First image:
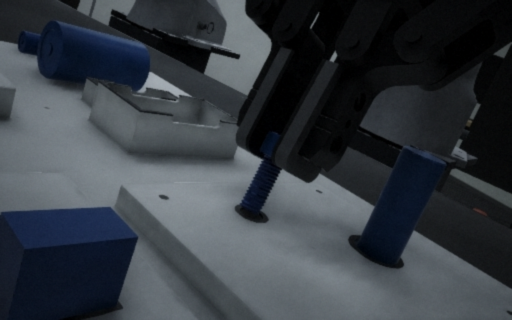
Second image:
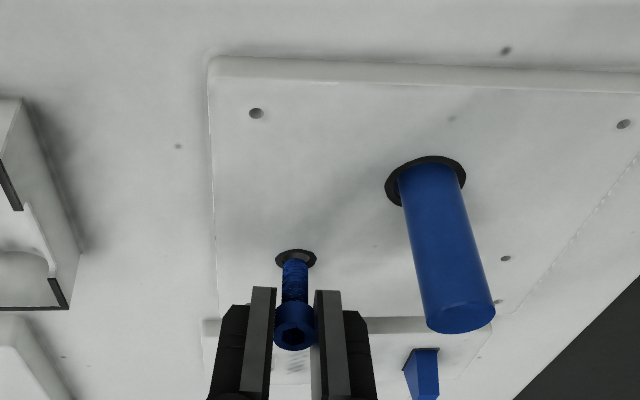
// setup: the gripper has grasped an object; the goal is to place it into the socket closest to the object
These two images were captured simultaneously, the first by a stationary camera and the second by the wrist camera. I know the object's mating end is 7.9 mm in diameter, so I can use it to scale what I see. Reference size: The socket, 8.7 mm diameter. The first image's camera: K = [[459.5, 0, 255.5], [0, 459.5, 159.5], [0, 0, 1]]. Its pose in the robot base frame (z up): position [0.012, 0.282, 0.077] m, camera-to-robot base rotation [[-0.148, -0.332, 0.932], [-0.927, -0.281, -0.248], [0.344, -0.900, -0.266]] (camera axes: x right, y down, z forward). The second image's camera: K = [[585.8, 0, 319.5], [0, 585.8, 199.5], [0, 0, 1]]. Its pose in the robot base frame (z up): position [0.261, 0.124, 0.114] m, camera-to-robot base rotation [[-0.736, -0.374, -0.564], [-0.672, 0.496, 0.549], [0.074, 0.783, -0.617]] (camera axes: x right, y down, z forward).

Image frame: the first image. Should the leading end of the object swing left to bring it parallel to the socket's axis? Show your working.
Leading end at (249, 209)
10 mm back along its center line: (262, 184)
If it were straight, that would be at (259, 184)
The difference has a component of 2.7 px right
At about 2.89 px/mm, that's 2.7 / 2.89 = 0.9 mm
Its rear end leans asin(0.9 / 10) = 5° that way, so its leading end points left
=> no

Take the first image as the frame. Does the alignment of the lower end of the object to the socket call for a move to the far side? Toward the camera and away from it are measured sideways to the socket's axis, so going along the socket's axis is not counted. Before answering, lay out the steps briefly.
The first image: leading end at (249, 209), socket at (251, 213)
The second image: leading end at (295, 267), socket at (296, 260)
Let g be the gap along the axis, d the offset away from the first image's camera, and s the offset to the right in the first image
s ≈ -1.2 mm
In the first image it looks 0.9 mm out along the axis: 0.93 g + 0.37 d = 0.9
In the second image it looks 2.2 mm out along the axis: 0.84 g - 0.46 d - 0.28 s = 2.2
Solving: g = 1.5 mm, d = -1.3 mm
=> yes

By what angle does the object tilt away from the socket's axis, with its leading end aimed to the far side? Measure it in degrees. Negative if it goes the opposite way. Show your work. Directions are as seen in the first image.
If it were straight, the object would be seen about 69° from end-on
It's seen about 83° from end-on
Its rear end leans 83 - 69 = 14° to the far side, so its leading end points to the near side
=> -14

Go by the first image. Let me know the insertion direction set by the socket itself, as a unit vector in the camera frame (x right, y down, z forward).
[-0.34, 0.90, 0.27]

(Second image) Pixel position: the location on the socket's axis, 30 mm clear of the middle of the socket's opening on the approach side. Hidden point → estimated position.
(301, 351)

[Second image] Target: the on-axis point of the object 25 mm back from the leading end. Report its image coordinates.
(294, 329)

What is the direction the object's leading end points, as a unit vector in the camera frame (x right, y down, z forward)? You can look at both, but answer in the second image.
[-0.02, -0.59, 0.80]

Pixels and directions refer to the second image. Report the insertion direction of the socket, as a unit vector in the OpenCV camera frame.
[-0.07, -0.78, 0.62]

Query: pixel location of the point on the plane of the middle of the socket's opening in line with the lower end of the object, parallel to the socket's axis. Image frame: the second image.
(295, 263)

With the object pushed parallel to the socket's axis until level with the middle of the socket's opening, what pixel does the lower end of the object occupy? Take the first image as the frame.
(247, 213)

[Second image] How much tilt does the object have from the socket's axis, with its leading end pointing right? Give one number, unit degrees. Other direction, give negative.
3

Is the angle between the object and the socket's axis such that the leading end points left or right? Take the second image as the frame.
right

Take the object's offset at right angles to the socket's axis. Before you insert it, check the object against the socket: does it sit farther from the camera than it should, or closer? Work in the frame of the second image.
Farther

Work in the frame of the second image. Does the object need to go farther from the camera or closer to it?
Closer to the camera, by 1.8 mm.
